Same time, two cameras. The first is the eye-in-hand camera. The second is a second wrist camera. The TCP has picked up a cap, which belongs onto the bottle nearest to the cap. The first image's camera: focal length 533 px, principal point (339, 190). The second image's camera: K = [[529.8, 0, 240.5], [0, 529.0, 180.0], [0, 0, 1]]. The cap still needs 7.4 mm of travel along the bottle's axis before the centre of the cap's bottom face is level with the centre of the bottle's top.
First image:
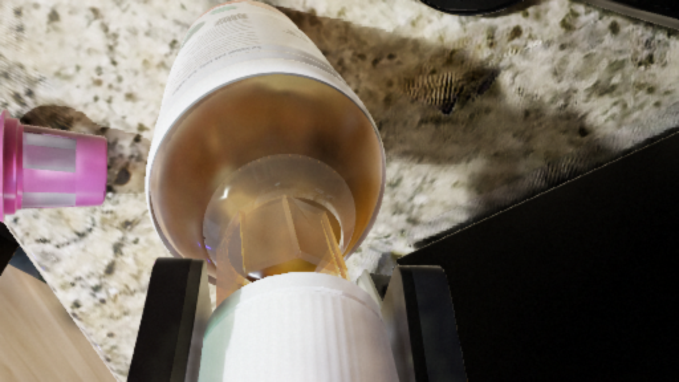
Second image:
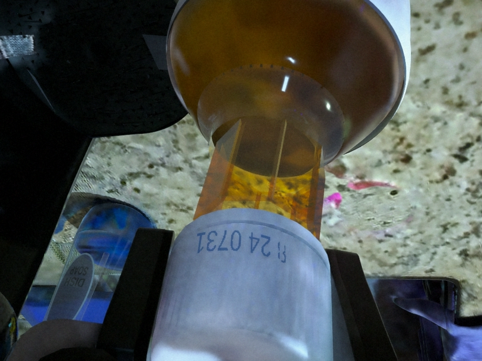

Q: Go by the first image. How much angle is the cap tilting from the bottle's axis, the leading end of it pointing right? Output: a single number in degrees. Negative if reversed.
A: 5
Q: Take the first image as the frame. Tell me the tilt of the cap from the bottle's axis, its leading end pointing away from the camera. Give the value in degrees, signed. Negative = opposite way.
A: -8
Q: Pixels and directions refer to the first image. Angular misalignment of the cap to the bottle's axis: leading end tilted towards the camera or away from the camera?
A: Towards
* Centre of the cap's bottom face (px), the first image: (295, 339)
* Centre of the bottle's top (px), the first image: (290, 312)
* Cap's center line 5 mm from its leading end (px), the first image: (297, 364)
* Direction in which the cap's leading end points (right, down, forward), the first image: [-0.14, -0.56, 0.82]
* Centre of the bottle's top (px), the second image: (255, 236)
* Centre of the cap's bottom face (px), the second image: (249, 267)
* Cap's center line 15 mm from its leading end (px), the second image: (240, 334)
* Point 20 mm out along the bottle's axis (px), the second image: (236, 327)
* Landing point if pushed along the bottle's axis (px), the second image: (255, 237)
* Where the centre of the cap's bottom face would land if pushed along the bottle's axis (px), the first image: (290, 312)
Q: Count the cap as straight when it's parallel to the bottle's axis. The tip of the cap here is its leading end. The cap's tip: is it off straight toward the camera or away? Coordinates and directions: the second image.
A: Away, by 9°.
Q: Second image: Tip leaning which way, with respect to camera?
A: Away from the camera.
